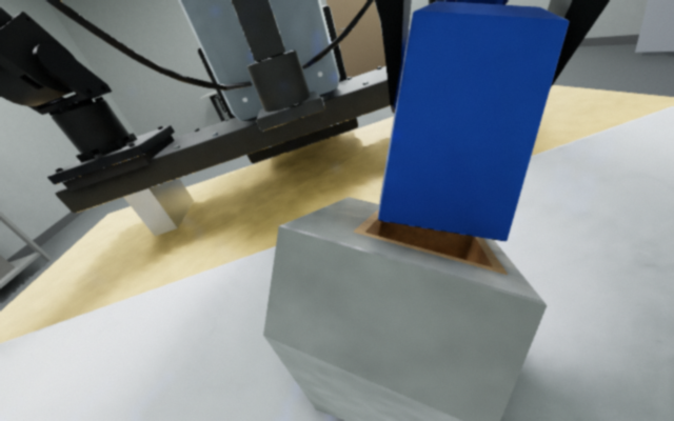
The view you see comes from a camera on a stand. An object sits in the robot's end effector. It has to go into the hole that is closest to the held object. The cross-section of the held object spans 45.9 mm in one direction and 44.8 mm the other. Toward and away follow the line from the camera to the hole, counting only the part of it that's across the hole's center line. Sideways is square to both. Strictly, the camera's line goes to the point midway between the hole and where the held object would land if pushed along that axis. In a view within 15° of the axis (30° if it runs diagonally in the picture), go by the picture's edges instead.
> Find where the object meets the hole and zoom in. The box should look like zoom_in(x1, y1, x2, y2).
zoom_in(260, 0, 620, 360)
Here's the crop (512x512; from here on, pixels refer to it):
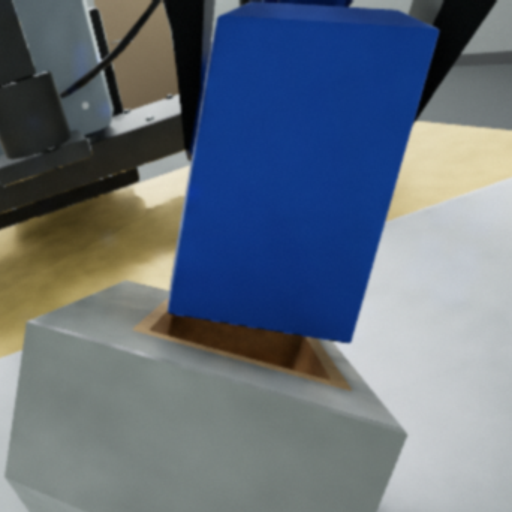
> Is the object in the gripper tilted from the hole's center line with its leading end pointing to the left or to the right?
Right
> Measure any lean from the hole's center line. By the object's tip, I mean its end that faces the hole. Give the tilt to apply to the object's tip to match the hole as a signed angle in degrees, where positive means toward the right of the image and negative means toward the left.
-3.0°
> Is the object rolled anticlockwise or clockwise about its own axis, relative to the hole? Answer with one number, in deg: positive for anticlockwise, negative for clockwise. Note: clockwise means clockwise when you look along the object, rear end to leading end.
9.3
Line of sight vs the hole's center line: 76.2 degrees
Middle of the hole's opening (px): (235, 332)
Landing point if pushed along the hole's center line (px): (236, 332)
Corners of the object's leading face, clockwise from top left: (169, 285), (297, 305), (352, 344), (167, 314)
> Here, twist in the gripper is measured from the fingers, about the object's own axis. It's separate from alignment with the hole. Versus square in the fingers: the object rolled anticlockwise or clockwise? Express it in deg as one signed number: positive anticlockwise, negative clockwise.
8.7
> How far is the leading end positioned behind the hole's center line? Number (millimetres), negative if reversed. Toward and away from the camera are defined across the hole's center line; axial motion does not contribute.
-0.1
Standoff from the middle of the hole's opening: 7.9 mm
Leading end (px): (242, 309)
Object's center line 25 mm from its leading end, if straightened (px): (264, 228)
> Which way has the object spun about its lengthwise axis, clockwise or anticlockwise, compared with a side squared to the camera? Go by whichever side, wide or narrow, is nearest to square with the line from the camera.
Anticlockwise
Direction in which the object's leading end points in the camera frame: [-0.13, 0.97, 0.22]
